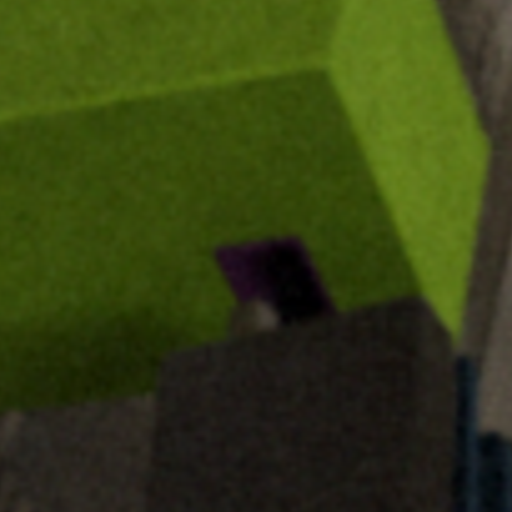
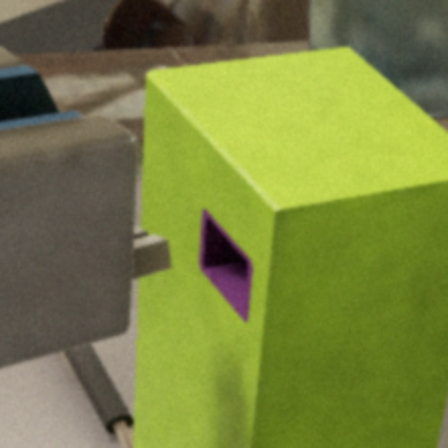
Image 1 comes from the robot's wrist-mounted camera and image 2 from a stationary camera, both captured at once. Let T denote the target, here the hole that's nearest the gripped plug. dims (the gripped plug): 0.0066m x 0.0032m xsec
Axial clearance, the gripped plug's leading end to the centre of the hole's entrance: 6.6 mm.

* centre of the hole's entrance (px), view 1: (281, 295)
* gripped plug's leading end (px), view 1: (270, 325)
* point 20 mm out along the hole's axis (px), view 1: (232, 491)
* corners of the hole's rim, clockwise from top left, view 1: (222, 256), (296, 245), (339, 333), (267, 342)
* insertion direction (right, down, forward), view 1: [0.12, -0.75, 0.65]
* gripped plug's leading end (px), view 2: (153, 247)
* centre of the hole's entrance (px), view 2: (225, 265)
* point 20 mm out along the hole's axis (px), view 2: (39, 300)
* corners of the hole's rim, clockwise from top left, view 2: (206, 215), (248, 263), (243, 315), (202, 267)
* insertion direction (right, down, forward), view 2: [0.85, -0.26, 0.45]
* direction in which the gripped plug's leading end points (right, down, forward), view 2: [0.77, -0.35, 0.53]
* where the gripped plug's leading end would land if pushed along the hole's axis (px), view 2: (212, 236)
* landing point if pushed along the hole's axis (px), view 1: (286, 263)
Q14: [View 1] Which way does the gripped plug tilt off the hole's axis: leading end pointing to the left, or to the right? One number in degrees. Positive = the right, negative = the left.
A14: -4
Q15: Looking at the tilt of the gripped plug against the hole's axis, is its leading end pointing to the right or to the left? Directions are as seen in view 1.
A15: left
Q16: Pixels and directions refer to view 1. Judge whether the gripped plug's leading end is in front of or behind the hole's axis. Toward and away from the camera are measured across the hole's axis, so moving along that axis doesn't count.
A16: in front
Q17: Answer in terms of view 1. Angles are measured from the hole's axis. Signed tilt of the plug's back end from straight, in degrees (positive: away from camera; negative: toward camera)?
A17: +7°
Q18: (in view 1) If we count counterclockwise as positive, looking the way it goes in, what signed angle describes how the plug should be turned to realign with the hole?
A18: -16°
